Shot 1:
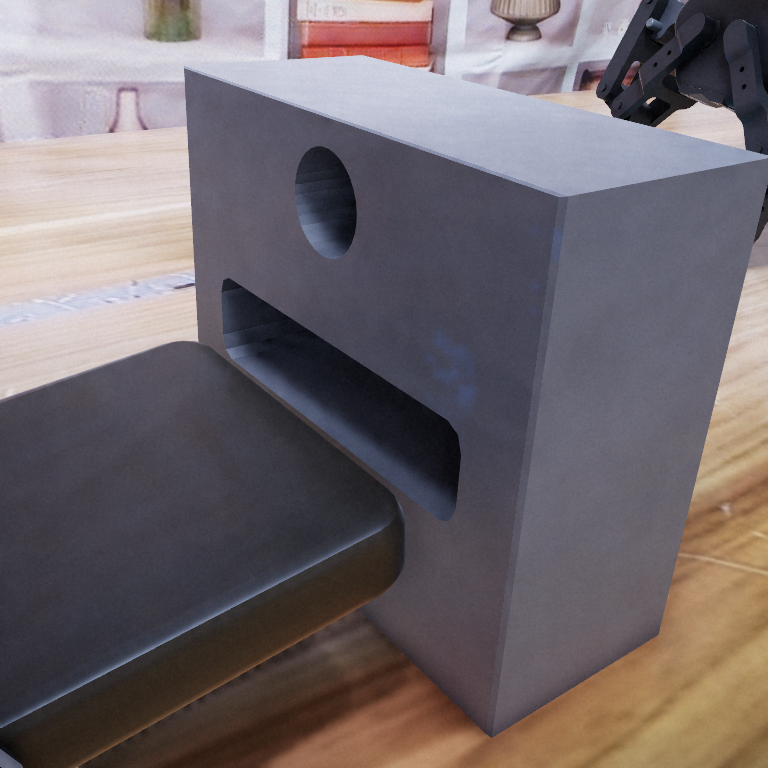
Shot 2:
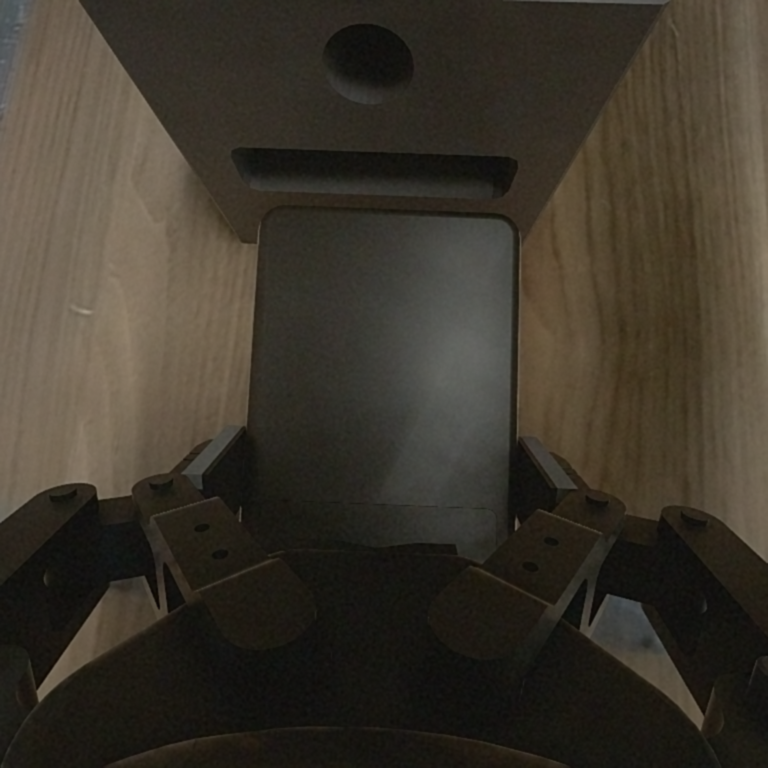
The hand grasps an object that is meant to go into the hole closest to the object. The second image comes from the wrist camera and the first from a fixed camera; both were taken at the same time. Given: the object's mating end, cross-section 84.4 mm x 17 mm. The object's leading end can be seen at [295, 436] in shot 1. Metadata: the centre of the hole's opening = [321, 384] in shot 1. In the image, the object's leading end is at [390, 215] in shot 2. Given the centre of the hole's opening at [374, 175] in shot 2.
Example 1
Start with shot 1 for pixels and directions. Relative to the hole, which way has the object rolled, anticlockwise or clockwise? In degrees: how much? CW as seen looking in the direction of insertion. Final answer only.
Clockwise, 1 degree

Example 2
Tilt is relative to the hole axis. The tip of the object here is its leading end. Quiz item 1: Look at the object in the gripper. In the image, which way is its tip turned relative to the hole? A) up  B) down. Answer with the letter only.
A

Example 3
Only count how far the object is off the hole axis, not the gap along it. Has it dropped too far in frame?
Yes

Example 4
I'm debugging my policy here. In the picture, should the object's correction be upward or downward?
Upward

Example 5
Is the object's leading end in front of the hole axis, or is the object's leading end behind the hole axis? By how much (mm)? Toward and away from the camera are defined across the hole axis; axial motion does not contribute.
In front, 1.0 mm

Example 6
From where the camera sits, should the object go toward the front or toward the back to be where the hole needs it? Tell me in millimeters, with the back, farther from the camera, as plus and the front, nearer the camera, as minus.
+1.0 mm

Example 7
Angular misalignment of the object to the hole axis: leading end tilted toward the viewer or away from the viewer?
Toward

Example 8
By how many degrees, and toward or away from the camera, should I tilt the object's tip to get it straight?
3 degrees, away from the camera.

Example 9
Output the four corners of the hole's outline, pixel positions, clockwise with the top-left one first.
[220, 272], [463, 430], [453, 531], [223, 353]

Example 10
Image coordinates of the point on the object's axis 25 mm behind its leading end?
[186, 483]

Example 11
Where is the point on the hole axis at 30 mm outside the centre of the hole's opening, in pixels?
[192, 422]

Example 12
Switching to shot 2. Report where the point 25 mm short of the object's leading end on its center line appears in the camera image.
[387, 289]

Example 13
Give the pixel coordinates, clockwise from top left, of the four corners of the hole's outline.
[225, 146], [523, 157], [504, 199], [247, 190]

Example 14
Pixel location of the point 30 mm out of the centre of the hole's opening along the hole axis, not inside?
[368, 262]

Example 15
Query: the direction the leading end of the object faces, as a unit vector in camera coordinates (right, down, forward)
[0.04, -1.00, 0.08]

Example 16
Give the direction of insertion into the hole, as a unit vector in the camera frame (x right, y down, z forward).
[0.05, -0.98, 0.18]

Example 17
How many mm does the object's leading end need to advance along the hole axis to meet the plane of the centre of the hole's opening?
10.0 mm

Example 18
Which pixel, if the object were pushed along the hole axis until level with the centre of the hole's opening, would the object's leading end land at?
[392, 188]

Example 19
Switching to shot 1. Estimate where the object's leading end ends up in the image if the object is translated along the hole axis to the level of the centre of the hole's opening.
[336, 423]

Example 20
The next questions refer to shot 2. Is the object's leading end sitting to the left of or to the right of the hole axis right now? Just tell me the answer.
Right

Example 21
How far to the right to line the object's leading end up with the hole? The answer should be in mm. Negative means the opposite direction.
-6.1
